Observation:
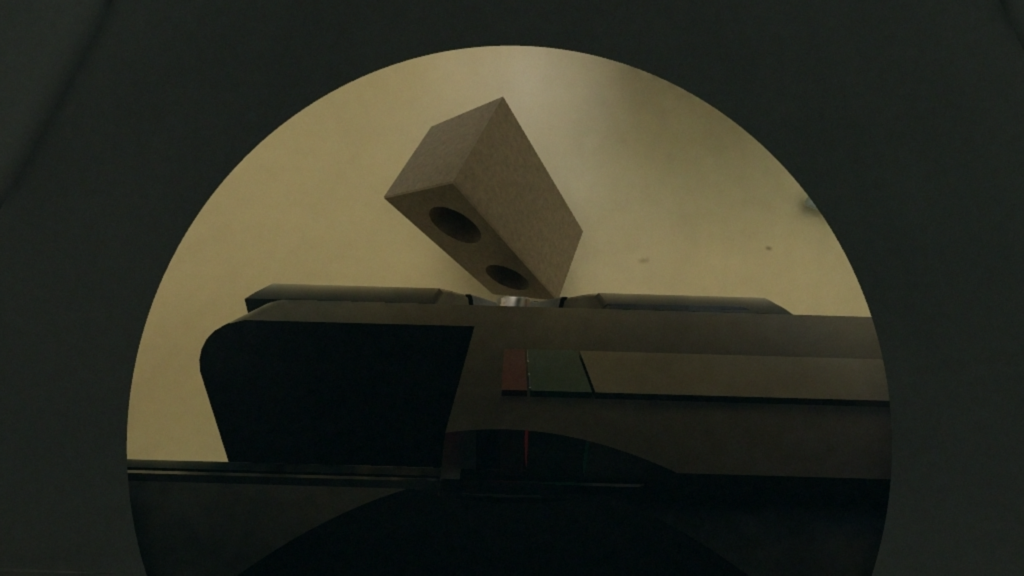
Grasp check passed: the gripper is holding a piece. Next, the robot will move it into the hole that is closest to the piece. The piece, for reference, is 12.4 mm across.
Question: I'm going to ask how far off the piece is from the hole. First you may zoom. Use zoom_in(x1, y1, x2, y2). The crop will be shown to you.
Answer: zoom_in(460, 230, 590, 360)
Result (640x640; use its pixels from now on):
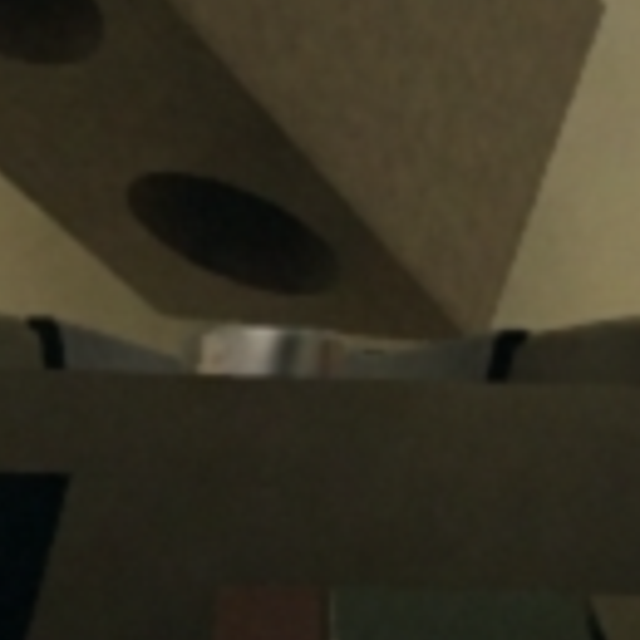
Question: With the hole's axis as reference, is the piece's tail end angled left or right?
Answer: right
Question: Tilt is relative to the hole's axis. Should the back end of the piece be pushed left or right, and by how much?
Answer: Left, 21.6°
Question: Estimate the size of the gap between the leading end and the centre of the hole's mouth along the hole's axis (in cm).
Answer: 0.71
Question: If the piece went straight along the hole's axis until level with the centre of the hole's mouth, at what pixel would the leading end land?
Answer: x=299, y=251
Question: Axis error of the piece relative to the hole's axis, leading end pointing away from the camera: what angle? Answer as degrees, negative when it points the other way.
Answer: -11.0
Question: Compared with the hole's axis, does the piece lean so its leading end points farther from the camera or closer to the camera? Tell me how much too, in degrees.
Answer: 11.0° closer
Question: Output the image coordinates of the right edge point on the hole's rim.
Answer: x=339, y=282
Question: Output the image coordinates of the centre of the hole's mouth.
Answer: x=232, y=236
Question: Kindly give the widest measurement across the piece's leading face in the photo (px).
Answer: 175
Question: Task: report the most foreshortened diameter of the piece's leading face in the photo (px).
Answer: 23
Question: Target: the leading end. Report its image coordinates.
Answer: x=264, y=336
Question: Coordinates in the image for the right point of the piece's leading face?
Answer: x=351, y=339
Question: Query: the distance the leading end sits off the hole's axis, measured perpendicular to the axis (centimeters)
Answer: 0.55
